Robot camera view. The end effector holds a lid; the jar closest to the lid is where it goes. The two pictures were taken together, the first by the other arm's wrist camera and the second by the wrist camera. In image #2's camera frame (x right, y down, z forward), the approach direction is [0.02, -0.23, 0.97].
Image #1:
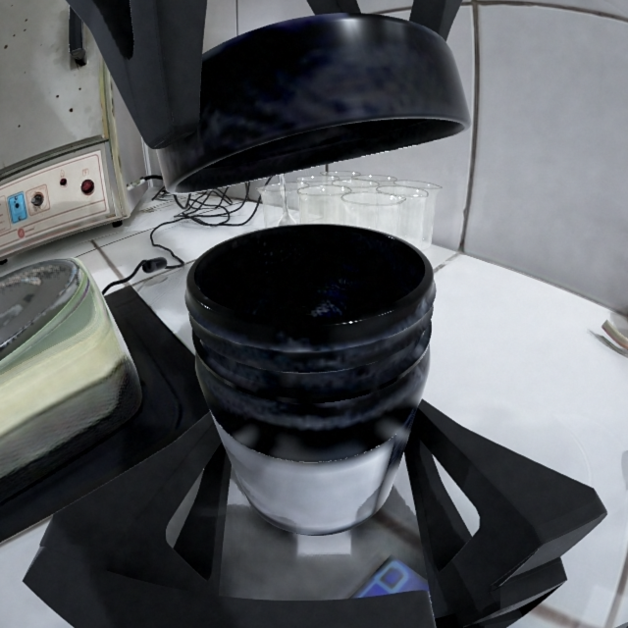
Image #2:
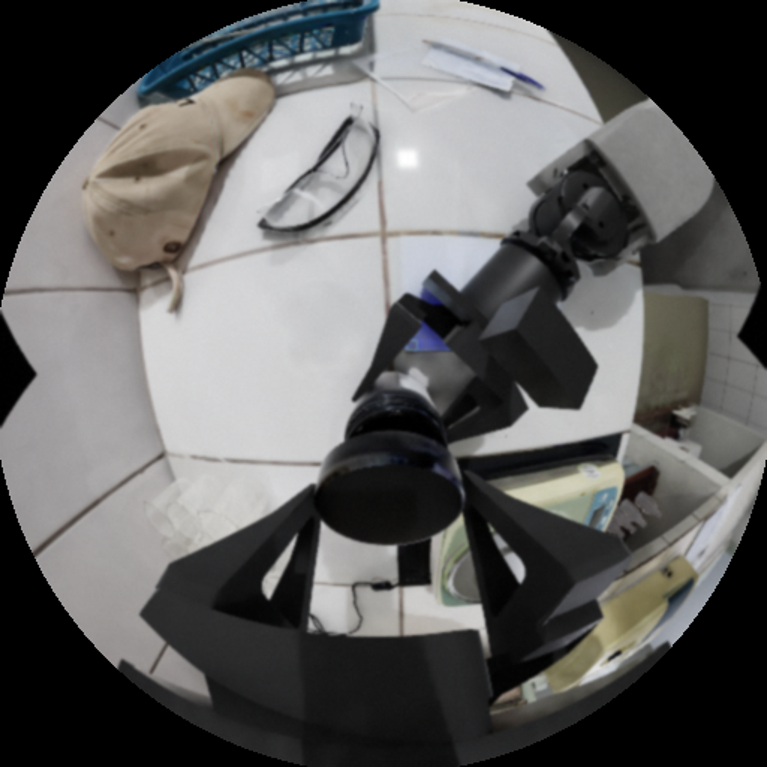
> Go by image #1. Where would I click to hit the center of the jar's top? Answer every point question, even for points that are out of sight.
[308, 256]
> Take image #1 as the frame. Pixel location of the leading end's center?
[318, 155]
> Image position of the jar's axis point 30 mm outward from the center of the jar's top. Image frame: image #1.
[303, 124]
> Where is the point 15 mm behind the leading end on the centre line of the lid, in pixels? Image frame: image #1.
[303, 92]
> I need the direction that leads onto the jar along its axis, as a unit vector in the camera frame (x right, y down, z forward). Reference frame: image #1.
[0.03, 0.84, 0.53]
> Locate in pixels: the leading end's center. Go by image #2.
[389, 484]
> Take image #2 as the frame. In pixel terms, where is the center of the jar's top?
[396, 460]
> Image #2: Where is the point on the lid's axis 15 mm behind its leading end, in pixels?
[390, 510]
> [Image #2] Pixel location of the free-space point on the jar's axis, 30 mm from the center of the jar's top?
[397, 493]
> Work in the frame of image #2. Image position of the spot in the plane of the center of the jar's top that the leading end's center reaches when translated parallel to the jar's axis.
[389, 459]
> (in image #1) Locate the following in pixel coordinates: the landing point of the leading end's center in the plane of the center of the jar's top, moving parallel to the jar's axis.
[321, 252]
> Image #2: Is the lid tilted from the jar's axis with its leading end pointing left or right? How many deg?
left, 1.0°
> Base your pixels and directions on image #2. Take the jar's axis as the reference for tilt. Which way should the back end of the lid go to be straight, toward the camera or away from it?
Toward the camera, by 15.3°.
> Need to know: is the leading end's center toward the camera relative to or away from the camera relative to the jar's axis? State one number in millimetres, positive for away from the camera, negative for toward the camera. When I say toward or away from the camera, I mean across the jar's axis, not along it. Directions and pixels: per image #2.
-1
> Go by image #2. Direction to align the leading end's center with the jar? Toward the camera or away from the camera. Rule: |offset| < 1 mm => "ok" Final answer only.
ok
